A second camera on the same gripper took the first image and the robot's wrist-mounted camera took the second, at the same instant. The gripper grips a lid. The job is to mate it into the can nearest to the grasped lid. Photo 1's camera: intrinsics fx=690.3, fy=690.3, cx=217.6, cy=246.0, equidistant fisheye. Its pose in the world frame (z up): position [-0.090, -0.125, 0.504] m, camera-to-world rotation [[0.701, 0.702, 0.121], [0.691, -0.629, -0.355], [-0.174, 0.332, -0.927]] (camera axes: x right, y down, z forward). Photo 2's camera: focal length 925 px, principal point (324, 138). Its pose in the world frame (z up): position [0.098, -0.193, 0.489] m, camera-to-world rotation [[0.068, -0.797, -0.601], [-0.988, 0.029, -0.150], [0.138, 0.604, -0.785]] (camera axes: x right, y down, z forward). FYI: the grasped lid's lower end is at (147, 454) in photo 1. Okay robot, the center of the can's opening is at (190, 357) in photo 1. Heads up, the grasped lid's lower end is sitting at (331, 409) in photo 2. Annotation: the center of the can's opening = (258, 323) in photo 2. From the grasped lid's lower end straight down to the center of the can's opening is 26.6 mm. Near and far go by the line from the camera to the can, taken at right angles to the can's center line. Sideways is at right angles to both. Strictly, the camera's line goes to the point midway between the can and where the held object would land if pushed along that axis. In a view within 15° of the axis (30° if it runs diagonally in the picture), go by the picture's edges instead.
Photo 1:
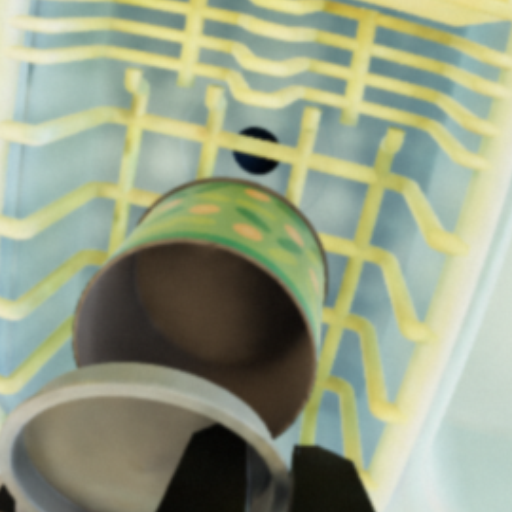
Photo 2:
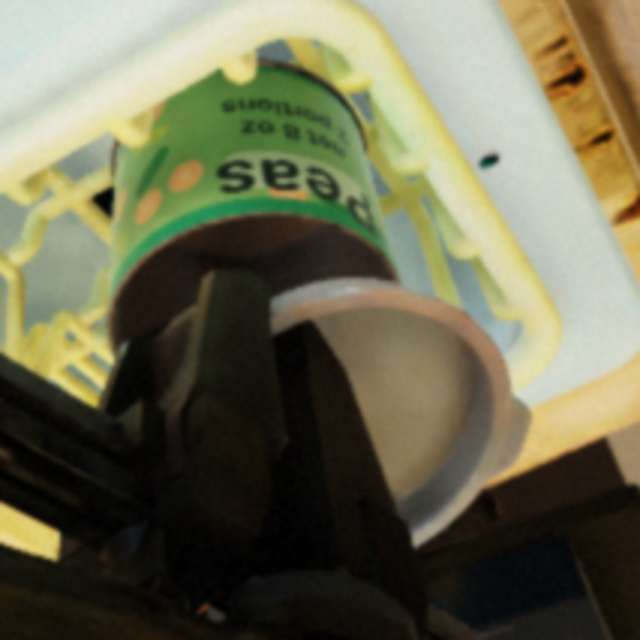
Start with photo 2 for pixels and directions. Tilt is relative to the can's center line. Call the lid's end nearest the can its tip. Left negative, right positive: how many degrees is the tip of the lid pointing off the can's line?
-8°

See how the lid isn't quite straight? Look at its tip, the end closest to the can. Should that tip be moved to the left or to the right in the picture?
Right

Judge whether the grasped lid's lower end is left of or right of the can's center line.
right

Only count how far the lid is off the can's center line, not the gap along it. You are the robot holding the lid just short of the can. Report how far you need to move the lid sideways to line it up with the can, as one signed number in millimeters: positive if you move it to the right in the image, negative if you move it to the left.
-12.3 mm
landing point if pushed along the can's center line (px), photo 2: (313, 305)
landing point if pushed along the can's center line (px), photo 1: (173, 394)

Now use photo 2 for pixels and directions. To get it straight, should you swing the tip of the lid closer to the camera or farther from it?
closer

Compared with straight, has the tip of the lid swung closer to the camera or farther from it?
farther
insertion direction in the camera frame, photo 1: [0.17, -0.33, 0.93]

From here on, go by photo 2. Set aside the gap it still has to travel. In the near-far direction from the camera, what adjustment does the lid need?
Move it farther from the camera.

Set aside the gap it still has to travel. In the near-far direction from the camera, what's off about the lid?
It's too near the camera.
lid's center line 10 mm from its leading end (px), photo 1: (140, 488)
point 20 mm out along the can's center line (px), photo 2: (266, 400)

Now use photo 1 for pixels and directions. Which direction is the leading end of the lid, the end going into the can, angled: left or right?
left

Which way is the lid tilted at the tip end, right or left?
Left
